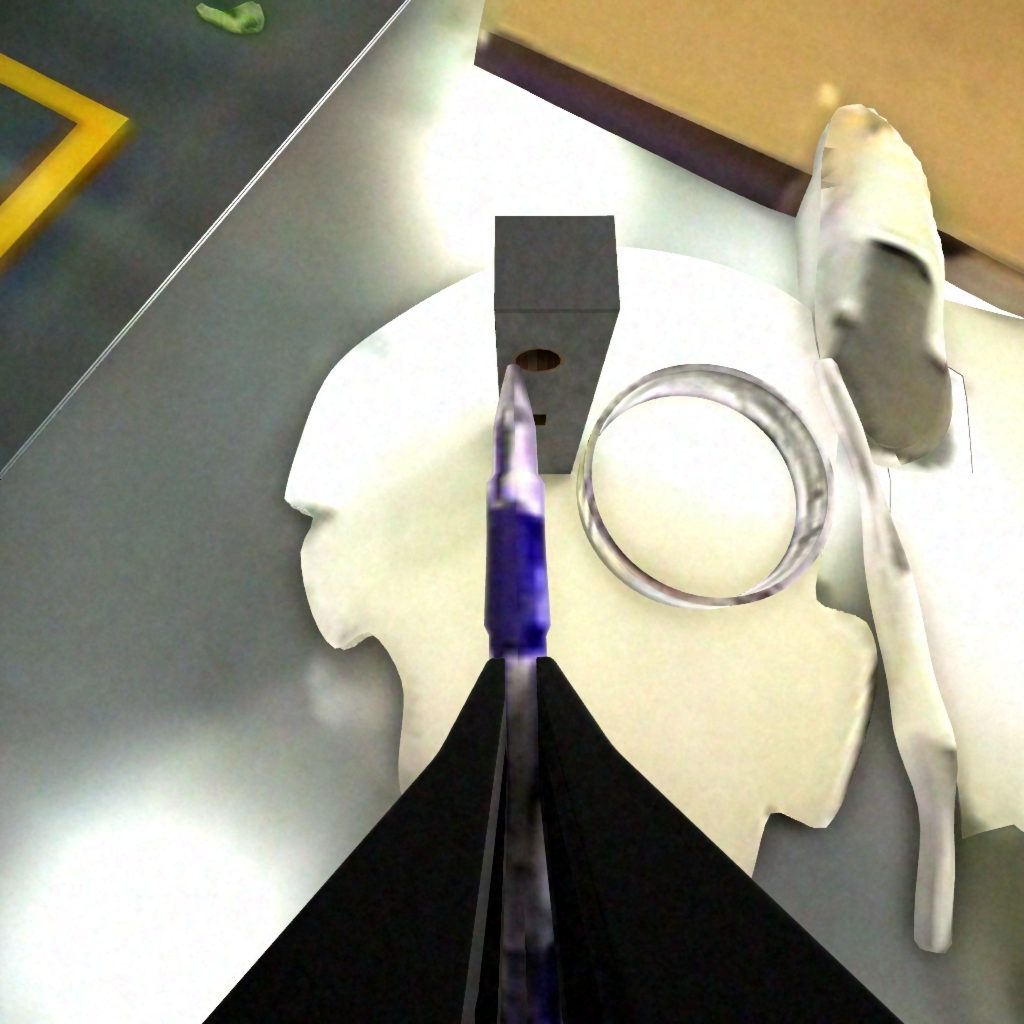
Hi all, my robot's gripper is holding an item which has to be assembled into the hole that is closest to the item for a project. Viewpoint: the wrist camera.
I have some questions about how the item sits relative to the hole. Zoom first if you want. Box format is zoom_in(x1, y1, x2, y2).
zoom_in(370, 280, 640, 550)
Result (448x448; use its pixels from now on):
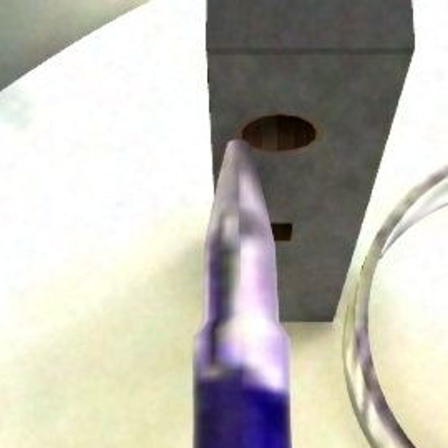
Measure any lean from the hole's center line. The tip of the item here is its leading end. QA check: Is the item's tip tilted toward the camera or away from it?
The tip is tilted 6° toward the camera.
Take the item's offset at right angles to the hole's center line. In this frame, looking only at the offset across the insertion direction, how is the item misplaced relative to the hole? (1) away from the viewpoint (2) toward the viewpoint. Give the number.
2
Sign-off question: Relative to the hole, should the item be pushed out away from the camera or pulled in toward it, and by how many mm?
Out away from the camera, 3.9 mm
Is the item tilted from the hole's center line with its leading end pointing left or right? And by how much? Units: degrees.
Left, 1°
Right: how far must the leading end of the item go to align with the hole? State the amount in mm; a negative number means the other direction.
+5.4
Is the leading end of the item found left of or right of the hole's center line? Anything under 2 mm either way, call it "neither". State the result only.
Left
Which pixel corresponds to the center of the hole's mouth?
[278, 134]
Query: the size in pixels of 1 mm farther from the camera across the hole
3.9
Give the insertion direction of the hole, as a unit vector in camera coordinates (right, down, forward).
[0.00, -0.96, 0.27]
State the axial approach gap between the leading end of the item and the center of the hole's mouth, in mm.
3.5 mm
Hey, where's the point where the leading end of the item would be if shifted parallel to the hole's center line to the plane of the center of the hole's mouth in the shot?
[238, 119]
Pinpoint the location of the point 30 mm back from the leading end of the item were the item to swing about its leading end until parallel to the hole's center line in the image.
[239, 364]
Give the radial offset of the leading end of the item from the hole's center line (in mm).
6.7 mm
